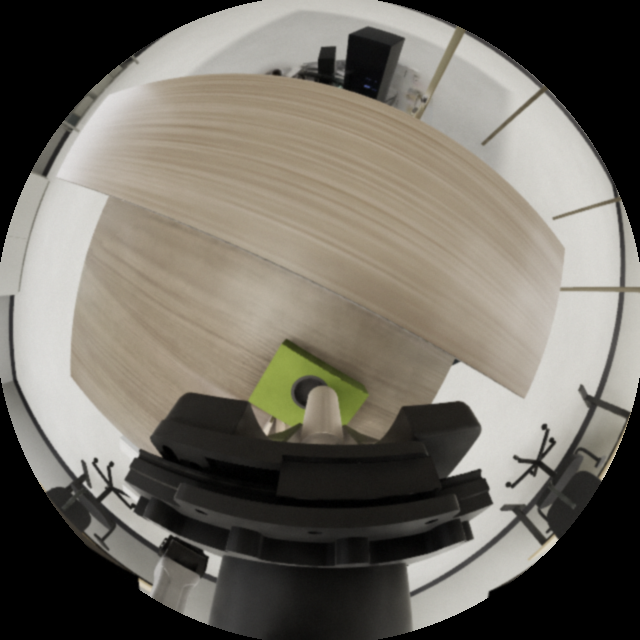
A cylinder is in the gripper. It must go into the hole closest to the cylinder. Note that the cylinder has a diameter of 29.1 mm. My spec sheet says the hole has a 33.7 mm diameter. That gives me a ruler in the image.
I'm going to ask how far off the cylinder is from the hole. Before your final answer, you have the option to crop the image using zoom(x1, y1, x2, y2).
zoom(260, 350, 370, 460)
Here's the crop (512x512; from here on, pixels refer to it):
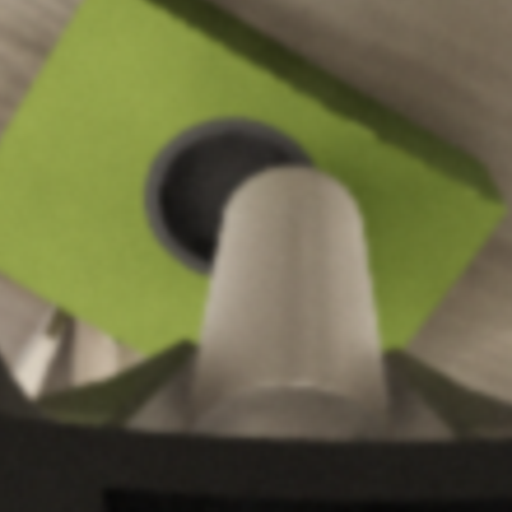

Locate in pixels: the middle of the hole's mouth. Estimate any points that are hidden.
(233, 201)

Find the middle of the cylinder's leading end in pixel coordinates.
(292, 229)

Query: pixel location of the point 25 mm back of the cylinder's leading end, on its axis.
(291, 278)

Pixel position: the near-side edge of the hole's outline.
(236, 132)

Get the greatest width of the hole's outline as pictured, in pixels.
150

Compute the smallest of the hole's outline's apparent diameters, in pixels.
134

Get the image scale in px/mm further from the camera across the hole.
4.0

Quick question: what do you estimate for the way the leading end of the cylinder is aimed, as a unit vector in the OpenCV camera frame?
[0.02, -0.03, 1.00]

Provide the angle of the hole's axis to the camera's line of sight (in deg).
23.6

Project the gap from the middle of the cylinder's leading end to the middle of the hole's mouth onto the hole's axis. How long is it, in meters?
Hard to tell at this size: roughly 0.000 to 0.022 m. A closer look would help.

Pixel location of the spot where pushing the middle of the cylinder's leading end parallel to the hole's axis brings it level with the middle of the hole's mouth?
(291, 200)

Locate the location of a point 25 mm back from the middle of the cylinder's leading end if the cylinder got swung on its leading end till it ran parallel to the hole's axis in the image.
(293, 284)

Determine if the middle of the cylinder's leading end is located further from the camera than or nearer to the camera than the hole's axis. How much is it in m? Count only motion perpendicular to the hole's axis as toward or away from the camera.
0.001 m nearer

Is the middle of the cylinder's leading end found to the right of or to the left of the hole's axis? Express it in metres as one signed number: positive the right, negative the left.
0.013

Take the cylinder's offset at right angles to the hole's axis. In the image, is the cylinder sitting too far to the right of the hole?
Yes
